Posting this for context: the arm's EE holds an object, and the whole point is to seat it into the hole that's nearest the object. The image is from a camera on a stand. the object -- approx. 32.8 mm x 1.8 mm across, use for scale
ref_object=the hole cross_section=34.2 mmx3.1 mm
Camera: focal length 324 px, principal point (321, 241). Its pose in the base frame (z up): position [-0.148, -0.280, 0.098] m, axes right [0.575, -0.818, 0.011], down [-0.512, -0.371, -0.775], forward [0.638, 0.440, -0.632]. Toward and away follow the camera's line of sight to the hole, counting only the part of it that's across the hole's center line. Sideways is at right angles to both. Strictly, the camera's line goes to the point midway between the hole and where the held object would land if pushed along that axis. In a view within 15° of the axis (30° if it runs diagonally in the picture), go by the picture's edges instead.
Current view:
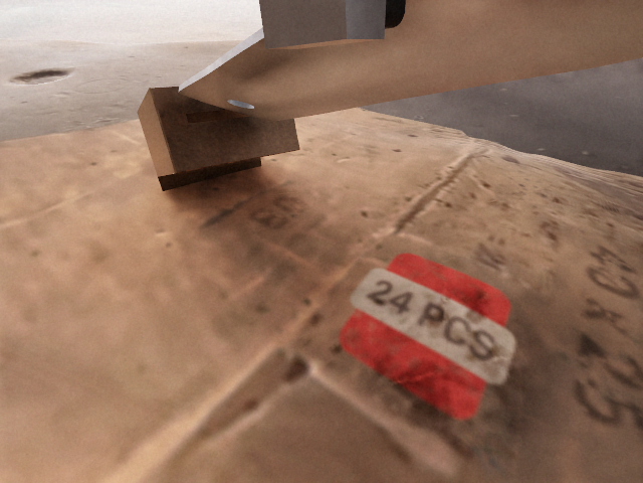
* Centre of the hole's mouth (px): (235, 113)
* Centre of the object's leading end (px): (227, 107)
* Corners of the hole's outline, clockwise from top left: (185, 113), (276, 104), (277, 113), (188, 123)
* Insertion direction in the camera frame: [-0.56, -0.14, 0.82]
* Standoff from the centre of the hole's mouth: 3 mm
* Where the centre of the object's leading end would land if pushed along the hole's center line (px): (224, 108)
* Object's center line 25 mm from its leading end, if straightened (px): (256, 89)
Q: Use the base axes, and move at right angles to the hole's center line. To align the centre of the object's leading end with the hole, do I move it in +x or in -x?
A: +x
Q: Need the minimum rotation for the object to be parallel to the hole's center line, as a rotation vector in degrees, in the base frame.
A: [-4, 2, 2]
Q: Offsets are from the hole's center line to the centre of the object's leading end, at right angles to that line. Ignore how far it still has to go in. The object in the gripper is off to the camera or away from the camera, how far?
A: To the camera, 3 mm.
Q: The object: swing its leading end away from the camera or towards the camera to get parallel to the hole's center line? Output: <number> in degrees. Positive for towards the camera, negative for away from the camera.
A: 3.5
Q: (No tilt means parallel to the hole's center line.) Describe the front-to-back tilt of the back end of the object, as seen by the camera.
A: Leaning toward the camera
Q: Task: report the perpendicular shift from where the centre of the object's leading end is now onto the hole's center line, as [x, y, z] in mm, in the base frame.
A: [2.9, -1.8, -1.9]
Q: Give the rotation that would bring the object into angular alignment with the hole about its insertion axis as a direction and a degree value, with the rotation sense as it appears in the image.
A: anticlockwise 21.4 deg
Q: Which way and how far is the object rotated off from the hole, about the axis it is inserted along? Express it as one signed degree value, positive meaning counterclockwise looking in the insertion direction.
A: -21.4°
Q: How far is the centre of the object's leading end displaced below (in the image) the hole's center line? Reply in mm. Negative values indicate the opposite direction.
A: -3
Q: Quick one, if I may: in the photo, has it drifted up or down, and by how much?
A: Up, 3 mm
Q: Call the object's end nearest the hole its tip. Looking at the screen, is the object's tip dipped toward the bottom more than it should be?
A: No
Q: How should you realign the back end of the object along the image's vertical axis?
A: Tilt it up
